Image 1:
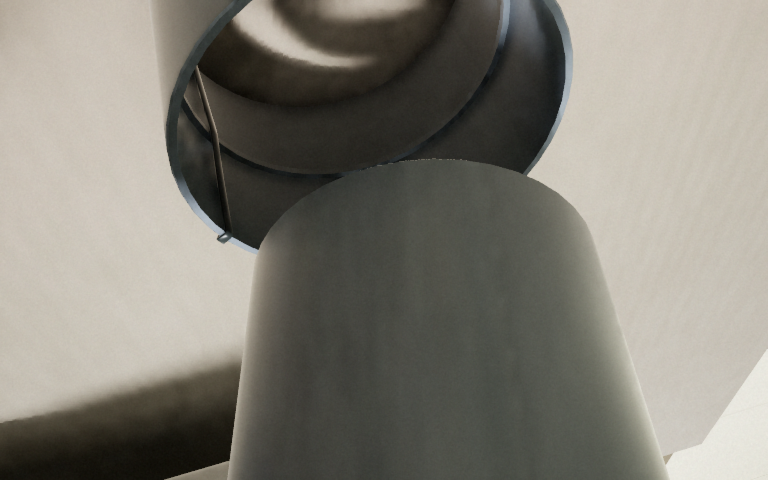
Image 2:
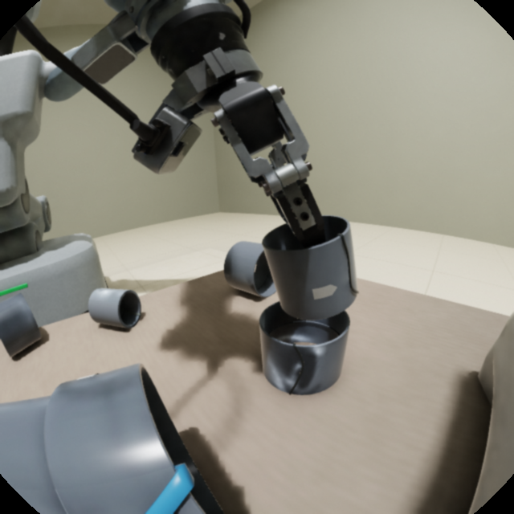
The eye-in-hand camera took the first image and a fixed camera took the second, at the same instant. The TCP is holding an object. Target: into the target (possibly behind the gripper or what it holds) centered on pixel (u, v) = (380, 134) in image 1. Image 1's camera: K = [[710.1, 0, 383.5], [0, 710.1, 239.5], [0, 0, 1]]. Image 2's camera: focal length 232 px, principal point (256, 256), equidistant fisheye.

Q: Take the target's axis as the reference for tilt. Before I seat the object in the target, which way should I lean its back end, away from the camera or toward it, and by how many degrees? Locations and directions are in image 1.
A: Away from the camera, by 7 degrees.

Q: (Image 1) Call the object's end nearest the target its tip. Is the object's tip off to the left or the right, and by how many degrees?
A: The right, 13°

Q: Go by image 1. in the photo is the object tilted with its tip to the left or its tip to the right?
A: right

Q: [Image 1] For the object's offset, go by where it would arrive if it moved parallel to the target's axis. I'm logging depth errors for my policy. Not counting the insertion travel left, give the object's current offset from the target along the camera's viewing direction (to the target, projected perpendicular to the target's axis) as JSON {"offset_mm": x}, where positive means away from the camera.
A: {"offset_mm": 15.2}

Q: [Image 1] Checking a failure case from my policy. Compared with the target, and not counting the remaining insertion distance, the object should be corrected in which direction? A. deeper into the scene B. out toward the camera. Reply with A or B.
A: B
